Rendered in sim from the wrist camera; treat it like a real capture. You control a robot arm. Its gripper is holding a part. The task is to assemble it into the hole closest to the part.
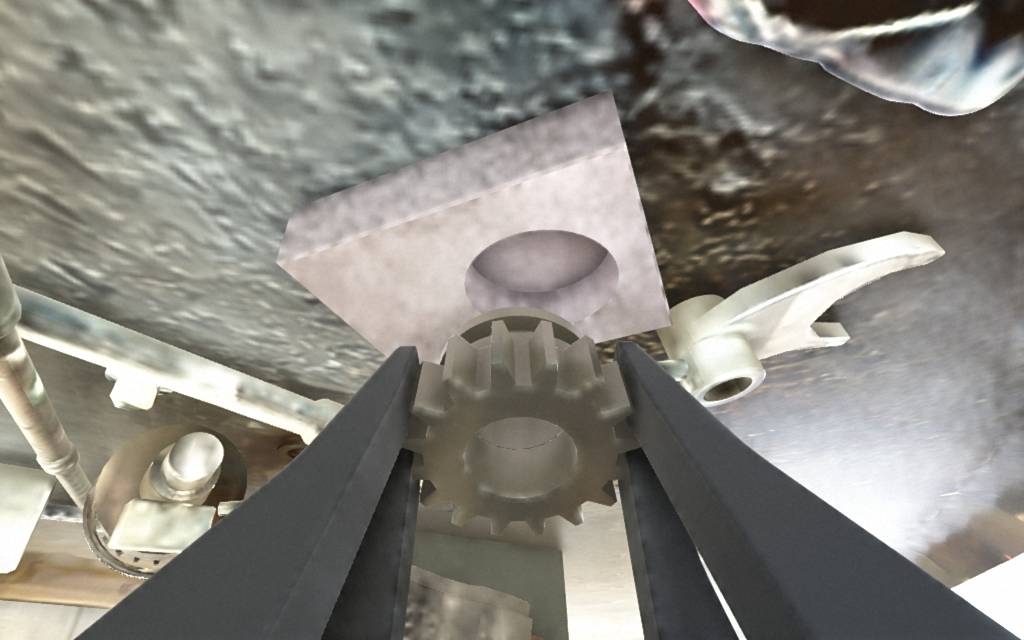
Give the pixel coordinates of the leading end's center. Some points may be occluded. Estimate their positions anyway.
[516, 373]
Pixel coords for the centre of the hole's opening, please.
[541, 285]
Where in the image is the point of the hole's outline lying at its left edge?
[465, 290]
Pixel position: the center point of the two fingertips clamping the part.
[516, 367]
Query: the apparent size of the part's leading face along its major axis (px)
155
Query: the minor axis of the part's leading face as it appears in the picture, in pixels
123
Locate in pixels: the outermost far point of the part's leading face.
[521, 429]
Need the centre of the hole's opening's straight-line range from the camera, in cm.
10.5 cm
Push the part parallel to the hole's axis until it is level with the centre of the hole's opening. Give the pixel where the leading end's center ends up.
[514, 306]
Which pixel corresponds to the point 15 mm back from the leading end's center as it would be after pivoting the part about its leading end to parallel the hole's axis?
[520, 447]
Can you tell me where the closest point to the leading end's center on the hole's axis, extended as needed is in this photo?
[547, 354]
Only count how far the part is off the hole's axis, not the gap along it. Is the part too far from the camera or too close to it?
Too far from the camera, by 6.3 mm.
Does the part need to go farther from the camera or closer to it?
Closer to the camera, by 6.3 mm.
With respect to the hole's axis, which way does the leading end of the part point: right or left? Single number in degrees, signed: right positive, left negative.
-0.7
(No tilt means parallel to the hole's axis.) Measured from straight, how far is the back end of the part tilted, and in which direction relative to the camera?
21.9°, toward the camera
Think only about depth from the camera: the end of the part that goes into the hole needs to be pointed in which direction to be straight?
Toward the camera
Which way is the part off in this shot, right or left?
It's off to the left.
